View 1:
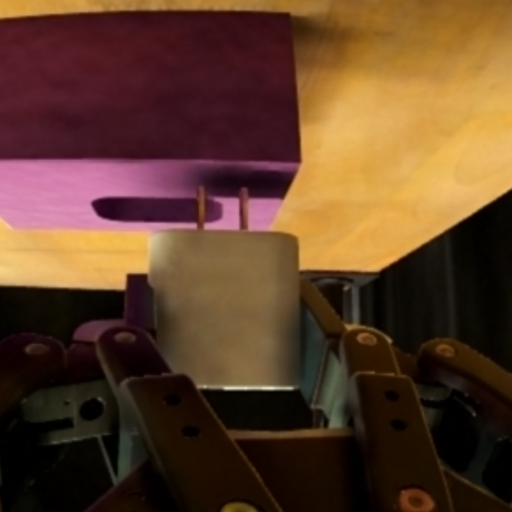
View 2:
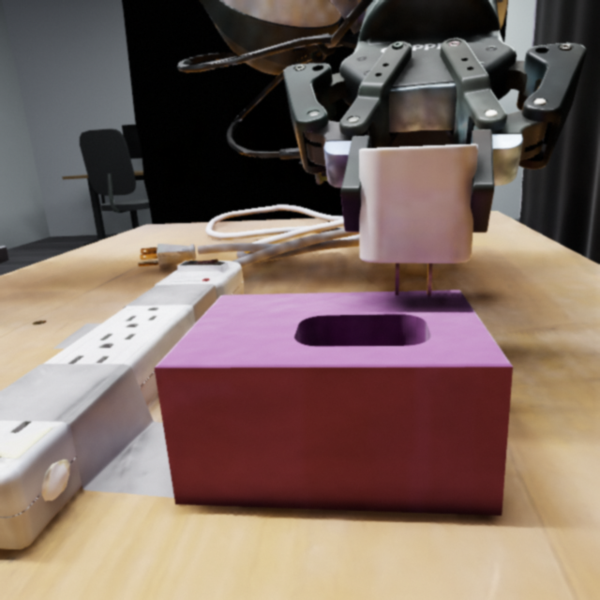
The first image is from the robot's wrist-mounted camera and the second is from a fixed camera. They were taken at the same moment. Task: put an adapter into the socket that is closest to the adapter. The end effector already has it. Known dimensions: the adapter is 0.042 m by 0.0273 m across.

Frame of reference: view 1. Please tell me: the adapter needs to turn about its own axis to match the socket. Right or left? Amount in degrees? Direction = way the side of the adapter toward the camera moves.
5 deg left
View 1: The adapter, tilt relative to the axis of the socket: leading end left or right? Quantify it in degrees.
1 deg left
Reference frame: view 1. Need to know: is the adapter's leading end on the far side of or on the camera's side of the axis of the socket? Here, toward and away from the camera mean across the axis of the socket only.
Camera's side
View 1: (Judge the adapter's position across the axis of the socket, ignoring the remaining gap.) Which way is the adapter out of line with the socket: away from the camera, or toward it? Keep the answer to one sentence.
It is out of line toward the camera.
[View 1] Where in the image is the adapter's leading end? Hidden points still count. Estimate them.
[221, 188]
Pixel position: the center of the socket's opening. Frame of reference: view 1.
[158, 210]
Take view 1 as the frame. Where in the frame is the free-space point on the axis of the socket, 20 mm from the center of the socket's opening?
[155, 266]
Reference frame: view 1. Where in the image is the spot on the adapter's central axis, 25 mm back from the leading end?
[222, 271]
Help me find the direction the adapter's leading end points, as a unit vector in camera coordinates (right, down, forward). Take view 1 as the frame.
[0.04, -0.98, 0.20]
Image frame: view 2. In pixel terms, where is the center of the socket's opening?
[361, 329]
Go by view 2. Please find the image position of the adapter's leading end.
[412, 294]
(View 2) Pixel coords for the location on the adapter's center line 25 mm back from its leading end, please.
[414, 233]
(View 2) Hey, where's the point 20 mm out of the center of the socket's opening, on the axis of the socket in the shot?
[360, 273]
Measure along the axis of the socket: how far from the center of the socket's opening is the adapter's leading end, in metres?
0.0024 m
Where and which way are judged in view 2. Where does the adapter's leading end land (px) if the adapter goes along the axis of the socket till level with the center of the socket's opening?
[412, 300]
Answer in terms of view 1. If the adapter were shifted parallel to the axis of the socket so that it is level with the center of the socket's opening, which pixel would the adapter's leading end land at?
[221, 180]
